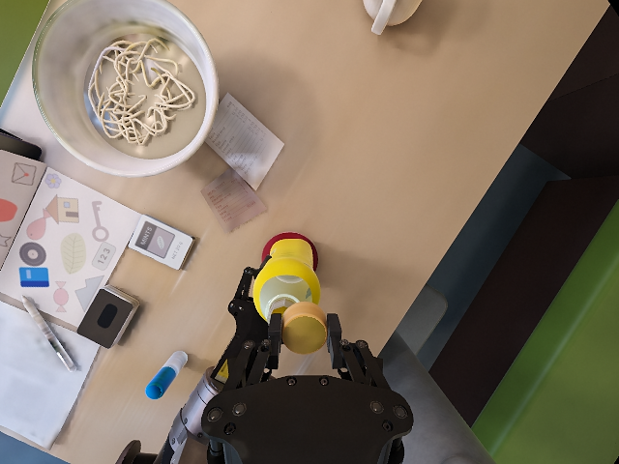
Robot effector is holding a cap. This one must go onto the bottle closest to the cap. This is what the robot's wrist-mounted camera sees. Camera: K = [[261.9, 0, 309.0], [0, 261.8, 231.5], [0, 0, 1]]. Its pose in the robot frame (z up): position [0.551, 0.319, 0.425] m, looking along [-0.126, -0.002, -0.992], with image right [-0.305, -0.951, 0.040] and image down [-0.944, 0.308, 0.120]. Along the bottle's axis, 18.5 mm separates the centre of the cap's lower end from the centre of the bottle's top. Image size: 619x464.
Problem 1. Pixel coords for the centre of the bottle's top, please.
[283, 320]
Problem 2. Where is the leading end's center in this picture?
[304, 321]
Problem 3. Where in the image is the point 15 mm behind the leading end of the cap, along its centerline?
[304, 334]
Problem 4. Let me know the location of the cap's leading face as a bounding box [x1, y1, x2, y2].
[281, 301, 326, 340]
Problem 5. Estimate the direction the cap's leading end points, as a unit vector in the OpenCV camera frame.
[-0.05, -0.23, 0.97]
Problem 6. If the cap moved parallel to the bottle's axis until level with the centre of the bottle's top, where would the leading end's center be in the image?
[303, 310]
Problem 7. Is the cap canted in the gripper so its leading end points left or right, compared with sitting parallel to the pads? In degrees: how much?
0 deg
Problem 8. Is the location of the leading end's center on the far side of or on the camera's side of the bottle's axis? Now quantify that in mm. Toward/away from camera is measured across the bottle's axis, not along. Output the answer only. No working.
camera's side, 8.7 mm
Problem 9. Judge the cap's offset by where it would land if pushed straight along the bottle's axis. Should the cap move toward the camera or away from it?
away
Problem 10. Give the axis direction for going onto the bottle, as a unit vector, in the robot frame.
[0.00, 0.00, -1.00]
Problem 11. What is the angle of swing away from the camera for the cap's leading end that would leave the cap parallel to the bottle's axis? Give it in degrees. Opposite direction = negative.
7
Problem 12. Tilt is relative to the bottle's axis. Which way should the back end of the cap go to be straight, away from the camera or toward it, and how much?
Toward the camera, 7 degrees.
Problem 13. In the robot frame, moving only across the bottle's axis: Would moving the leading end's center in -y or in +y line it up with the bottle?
+y
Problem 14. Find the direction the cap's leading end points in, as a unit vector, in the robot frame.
[0.11, -0.03, -0.99]
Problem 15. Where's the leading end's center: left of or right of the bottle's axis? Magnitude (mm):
right, 15.5 mm
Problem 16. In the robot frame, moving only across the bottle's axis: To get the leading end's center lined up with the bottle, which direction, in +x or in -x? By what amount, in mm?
-x, 2.6 mm
